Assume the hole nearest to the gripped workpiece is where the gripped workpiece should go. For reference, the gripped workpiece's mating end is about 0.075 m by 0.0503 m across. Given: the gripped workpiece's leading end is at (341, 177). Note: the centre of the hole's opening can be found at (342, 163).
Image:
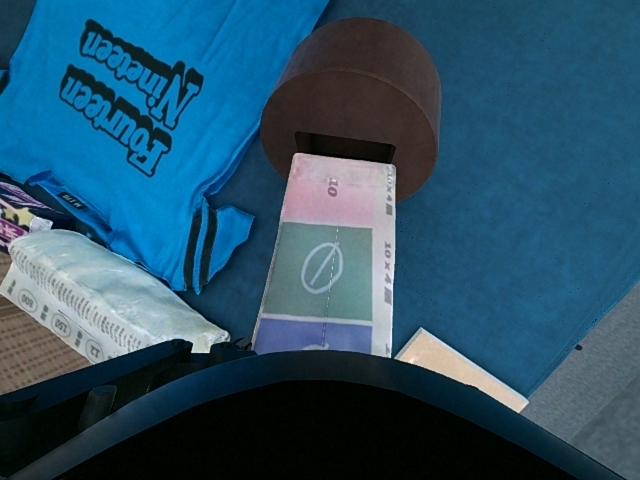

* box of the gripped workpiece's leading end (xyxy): [295, 149, 395, 199]
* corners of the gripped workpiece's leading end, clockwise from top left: (295, 149), (395, 163), (376, 199), (299, 188)
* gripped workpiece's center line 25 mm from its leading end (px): (337, 203)
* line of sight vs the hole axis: 48°
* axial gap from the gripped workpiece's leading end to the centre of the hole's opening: 13.4 mm
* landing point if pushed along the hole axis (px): (344, 164)
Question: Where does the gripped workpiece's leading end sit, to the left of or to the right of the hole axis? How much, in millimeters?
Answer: 2.3 mm right
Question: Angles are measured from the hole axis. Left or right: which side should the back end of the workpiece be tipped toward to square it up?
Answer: Left
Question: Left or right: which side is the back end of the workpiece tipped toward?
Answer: Right
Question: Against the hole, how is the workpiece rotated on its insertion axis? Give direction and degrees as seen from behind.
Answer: Clockwise 6°
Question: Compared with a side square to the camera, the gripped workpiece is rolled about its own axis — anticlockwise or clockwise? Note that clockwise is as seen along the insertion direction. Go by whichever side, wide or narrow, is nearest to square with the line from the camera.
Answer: clockwise
